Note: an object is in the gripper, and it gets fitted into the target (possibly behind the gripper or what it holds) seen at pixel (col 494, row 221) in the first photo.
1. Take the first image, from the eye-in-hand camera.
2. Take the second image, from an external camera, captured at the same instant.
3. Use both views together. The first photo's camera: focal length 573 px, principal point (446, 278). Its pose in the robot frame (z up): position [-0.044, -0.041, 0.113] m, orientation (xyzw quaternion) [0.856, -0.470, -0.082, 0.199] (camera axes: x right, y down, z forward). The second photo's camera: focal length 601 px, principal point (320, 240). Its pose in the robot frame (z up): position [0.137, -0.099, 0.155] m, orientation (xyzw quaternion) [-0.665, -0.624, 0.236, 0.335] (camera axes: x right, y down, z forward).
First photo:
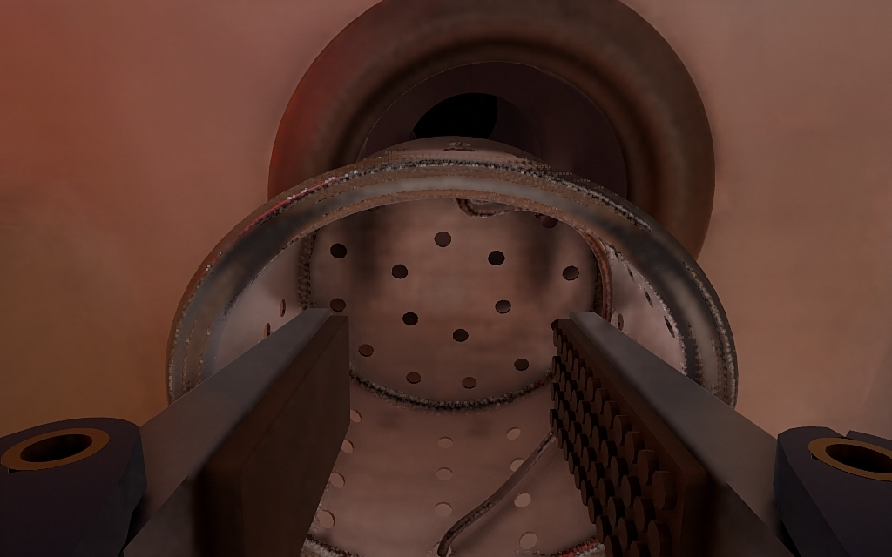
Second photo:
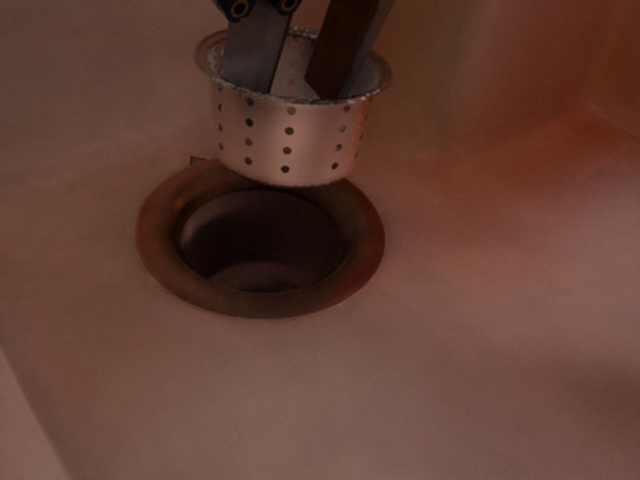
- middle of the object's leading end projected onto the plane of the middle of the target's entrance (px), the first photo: (445, 235)
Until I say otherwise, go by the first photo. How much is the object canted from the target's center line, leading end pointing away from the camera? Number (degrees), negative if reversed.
-2
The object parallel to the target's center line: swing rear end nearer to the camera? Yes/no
yes
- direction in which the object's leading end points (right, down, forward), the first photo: [0.02, -0.46, 0.89]
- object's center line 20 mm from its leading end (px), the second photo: (289, 110)
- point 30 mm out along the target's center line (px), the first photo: (512, 269)
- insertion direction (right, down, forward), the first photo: [-0.05, -0.42, 0.91]
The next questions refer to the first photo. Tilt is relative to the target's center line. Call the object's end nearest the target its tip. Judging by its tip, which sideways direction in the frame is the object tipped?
Right
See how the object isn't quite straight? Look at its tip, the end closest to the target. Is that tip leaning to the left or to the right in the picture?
Right
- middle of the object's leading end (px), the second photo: (285, 152)
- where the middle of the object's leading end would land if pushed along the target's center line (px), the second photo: (280, 207)
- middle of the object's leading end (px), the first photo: (452, 288)
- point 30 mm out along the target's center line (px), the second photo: (266, 166)
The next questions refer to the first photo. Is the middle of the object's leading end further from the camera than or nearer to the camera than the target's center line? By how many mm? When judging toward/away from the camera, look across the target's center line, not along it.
0 mm
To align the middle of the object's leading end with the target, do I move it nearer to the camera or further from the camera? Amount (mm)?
0 mm
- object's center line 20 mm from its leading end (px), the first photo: (450, 342)
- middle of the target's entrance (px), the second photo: (263, 220)
